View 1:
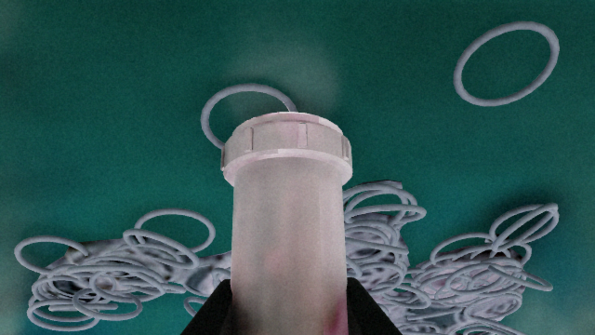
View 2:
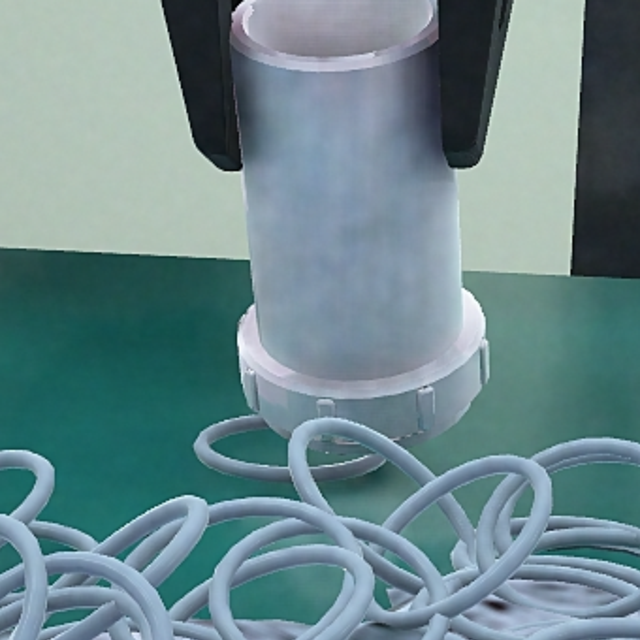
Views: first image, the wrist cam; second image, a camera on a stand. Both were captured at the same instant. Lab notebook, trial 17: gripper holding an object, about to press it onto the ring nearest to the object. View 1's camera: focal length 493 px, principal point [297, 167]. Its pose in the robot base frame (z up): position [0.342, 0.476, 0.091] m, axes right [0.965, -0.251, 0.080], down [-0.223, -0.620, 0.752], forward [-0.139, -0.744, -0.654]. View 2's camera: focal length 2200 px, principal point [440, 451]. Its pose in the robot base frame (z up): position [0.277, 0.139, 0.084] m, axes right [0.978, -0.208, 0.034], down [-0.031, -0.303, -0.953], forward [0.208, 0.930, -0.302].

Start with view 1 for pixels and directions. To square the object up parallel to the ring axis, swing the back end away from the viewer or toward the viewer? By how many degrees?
Toward, 19°
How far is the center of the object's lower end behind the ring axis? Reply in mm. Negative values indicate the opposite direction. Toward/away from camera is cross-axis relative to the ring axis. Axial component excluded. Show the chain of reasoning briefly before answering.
View 1: leading end at [287, 137], ring at [250, 124]
View 2: leading end at [366, 395], ring at [292, 440]
Let g be the gap along the axis, d the offset away from view 1's camera, and s the offset to the right in view 1
s ≈ 9.0 mm
In view 1 it looks 3.2 mm out along the axis: 0.69 g + 0.72 d - 0.04 s = 3.2
In view 2 it looks 5.6 mm out along the axis: 0.95 g - 0.3 d - 0.03 s = 5.6
Solving: g = 5.9 mm, d = -0.8 mm
Answer: -0.8
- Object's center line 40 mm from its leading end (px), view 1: [289, 310]
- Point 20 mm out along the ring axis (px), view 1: [251, 187]
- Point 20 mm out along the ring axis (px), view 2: [294, 281]
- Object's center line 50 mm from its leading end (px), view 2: [337, 18]
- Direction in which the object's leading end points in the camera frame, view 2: [0.04, 0.81, 0.59]
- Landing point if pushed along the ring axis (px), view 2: [365, 441]
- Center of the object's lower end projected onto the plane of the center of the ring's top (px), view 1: [286, 120]
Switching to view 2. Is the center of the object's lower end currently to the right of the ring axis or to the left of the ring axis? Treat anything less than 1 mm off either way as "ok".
Right
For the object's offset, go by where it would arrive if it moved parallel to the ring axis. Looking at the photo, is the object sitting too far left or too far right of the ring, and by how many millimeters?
Too far right, 9.0 mm
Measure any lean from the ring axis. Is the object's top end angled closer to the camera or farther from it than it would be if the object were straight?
It's angled closer to the camera.
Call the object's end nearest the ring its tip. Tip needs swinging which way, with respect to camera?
Toward the camera.
